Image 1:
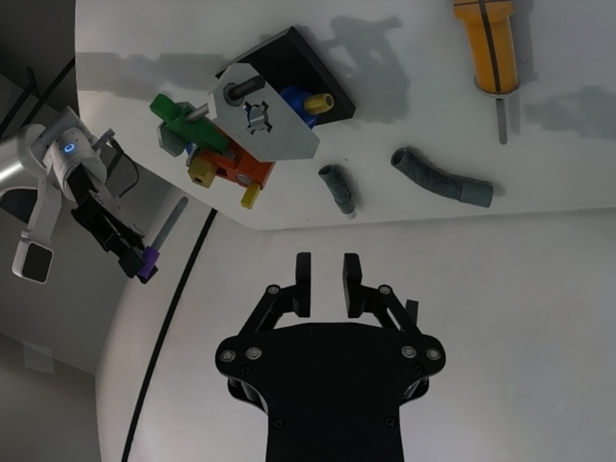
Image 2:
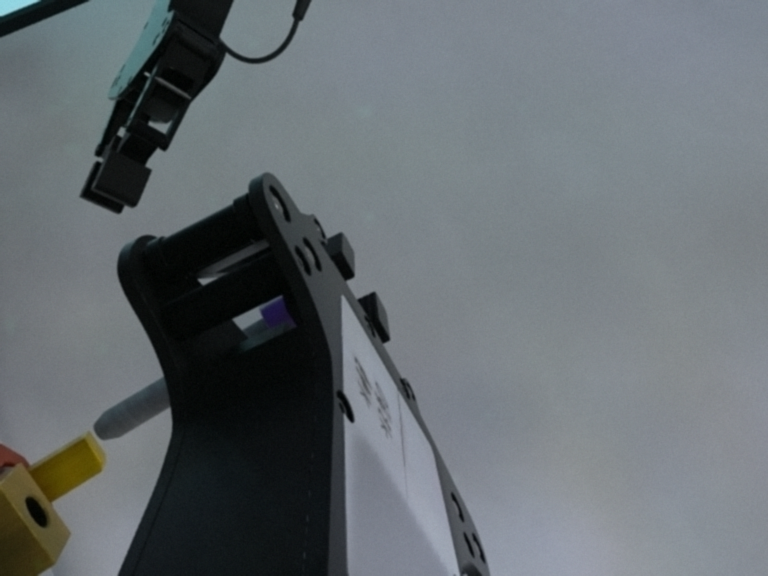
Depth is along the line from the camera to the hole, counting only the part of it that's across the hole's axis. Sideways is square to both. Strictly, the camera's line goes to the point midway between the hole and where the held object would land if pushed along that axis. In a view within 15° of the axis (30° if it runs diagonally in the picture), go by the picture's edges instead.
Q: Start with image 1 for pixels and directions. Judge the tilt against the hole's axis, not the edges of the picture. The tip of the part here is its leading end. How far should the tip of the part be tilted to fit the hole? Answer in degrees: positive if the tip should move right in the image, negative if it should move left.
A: -7°

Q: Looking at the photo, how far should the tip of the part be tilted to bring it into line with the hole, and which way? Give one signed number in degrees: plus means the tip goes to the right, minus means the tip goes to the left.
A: -7°

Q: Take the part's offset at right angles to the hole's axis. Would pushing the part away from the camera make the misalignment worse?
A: No

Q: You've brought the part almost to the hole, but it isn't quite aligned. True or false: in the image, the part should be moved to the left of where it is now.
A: False

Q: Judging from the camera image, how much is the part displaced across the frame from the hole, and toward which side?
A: 2 mm toward the left

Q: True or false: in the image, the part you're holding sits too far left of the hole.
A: True
